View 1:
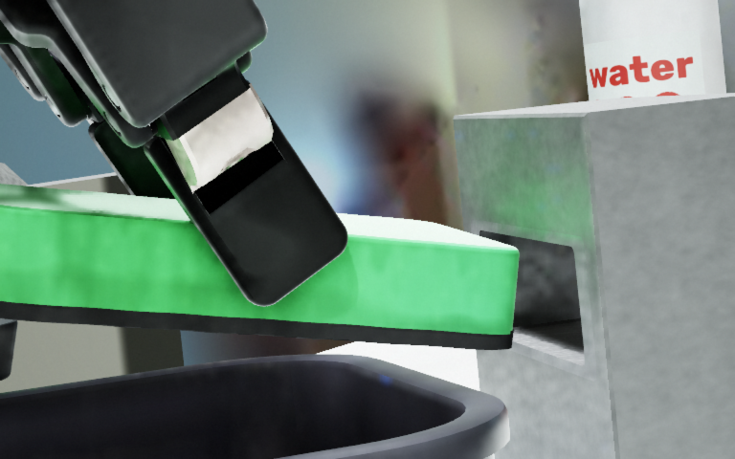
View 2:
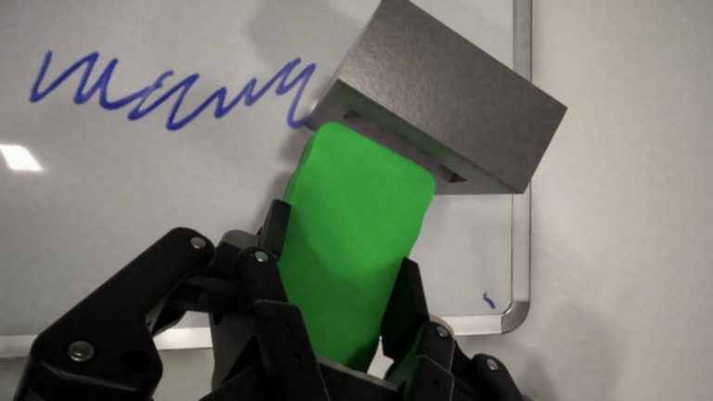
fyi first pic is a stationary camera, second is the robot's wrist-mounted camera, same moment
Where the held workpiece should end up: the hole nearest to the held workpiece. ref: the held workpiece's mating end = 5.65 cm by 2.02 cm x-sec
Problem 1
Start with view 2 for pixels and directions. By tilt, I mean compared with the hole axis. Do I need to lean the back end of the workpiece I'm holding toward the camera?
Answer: No.

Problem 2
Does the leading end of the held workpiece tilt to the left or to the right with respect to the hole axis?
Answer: Left

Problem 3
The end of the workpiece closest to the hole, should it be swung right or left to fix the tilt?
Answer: It should be swung right.

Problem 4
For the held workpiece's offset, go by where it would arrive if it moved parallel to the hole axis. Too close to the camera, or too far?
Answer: Too close.

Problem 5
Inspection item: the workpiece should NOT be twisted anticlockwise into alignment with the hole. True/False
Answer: False

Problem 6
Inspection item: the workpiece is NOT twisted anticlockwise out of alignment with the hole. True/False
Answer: True
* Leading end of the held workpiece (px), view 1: [475, 282]
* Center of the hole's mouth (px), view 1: [527, 293]
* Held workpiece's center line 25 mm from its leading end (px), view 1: [362, 274]
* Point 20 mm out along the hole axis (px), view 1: [434, 306]
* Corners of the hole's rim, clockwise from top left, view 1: [478, 229], [574, 247], [585, 367], [488, 332]
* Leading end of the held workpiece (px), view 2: [376, 151]
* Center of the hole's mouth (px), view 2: [404, 148]
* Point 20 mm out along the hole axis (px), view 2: [382, 188]
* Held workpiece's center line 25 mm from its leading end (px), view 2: [355, 203]
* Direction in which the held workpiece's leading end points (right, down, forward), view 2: [0.36, -0.89, 0.27]
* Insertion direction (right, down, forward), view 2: [0.48, -0.87, 0.09]
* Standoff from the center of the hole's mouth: 7.6 mm
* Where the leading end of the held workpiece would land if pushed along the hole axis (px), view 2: [385, 135]
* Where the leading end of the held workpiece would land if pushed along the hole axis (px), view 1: [510, 278]

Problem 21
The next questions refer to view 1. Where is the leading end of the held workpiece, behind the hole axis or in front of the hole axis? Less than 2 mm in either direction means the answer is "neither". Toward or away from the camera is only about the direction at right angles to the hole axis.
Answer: Behind

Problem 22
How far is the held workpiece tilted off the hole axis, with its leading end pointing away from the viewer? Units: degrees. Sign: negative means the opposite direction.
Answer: 6

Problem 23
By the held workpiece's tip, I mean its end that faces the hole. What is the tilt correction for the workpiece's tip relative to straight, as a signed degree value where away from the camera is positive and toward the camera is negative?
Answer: -6°
